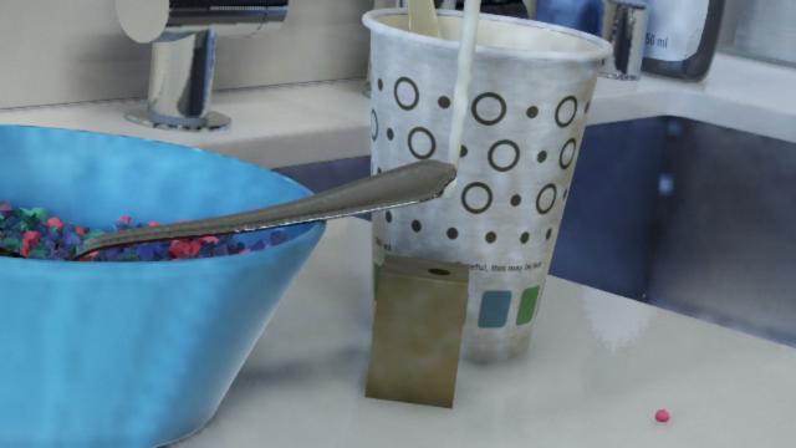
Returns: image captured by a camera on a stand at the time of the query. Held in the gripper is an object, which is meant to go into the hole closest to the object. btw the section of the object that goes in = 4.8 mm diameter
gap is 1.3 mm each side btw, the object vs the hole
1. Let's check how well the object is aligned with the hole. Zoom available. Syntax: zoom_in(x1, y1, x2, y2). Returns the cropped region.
zoom_in(280, 90, 520, 330)
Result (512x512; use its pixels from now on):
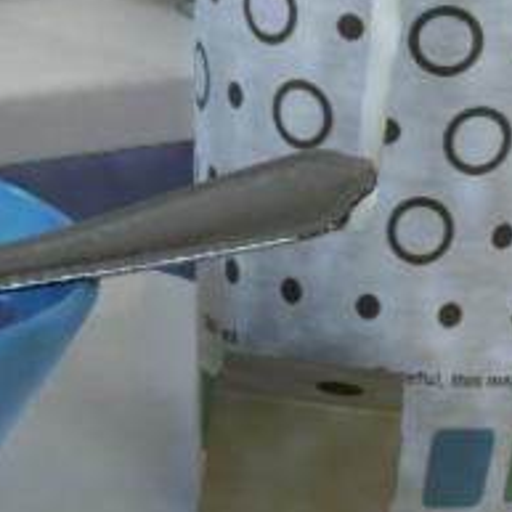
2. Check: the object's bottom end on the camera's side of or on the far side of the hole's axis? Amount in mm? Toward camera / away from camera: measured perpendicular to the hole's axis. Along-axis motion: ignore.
1.5 mm to the far side
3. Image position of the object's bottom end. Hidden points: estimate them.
(359, 231)
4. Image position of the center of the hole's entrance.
(339, 388)
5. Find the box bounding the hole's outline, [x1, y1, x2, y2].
[315, 381, 363, 395]
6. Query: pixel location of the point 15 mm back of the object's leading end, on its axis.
(371, 135)
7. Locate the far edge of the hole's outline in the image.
(340, 382)
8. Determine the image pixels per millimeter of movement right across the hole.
6.5
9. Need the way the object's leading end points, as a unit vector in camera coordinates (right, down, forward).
[-0.11, 0.97, 0.23]
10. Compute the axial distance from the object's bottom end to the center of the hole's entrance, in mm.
24.5
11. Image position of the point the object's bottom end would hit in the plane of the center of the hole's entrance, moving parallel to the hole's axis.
(339, 386)
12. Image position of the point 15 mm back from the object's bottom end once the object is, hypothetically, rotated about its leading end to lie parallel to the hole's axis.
(372, 135)
